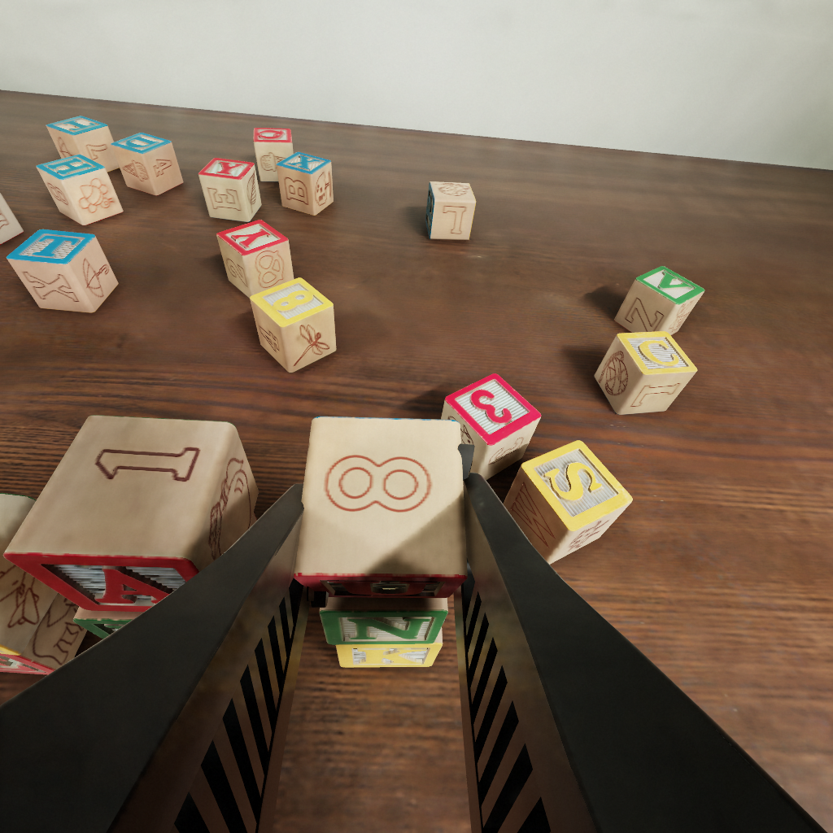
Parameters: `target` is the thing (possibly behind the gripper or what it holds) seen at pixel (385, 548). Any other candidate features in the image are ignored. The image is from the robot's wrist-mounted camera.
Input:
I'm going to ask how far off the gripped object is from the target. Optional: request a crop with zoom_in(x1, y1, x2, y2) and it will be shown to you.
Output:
zoom_in(230, 430, 510, 710)
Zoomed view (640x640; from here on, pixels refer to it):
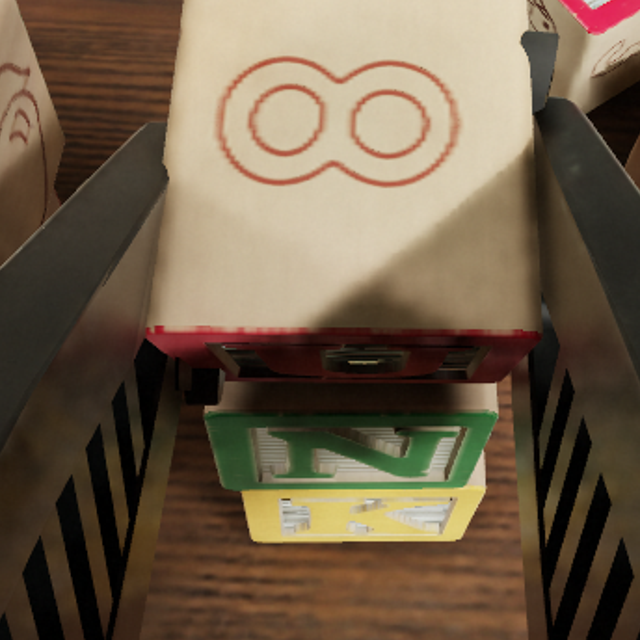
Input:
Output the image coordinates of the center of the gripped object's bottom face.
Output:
(355, 229)
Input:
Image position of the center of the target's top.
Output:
(355, 269)
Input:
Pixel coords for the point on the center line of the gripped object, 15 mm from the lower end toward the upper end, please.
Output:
(353, 188)
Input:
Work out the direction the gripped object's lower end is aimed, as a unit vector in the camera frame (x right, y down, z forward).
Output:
[-0.05, 0.47, 0.88]
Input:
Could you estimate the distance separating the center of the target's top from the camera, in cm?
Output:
11.5 cm
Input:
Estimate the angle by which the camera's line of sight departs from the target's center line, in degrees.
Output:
23.7
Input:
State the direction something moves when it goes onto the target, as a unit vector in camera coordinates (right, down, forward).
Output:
[-0.09, 0.64, 0.76]
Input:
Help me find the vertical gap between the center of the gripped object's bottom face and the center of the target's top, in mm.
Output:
6
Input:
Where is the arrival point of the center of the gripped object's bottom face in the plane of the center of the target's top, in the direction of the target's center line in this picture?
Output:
(353, 254)
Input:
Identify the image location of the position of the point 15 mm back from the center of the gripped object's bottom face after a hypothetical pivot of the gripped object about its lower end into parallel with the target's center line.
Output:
(360, 157)
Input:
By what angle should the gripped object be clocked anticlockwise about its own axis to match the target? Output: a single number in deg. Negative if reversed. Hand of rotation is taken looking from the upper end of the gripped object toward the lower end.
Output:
1.0
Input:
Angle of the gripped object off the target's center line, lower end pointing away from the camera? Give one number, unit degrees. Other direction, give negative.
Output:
11.9
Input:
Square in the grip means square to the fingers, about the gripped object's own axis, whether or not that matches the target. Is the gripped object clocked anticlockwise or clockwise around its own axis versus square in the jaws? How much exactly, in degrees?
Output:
1.5 degrees clockwise
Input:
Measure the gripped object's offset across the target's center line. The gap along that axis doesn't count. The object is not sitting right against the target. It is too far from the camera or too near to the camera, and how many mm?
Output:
Too far from the camera, by 2 mm.
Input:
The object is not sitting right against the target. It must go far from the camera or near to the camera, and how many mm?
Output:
Near to the camera, by 2 mm.
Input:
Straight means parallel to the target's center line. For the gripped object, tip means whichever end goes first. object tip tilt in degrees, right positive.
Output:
1.7
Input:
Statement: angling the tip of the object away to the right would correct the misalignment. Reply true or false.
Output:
false
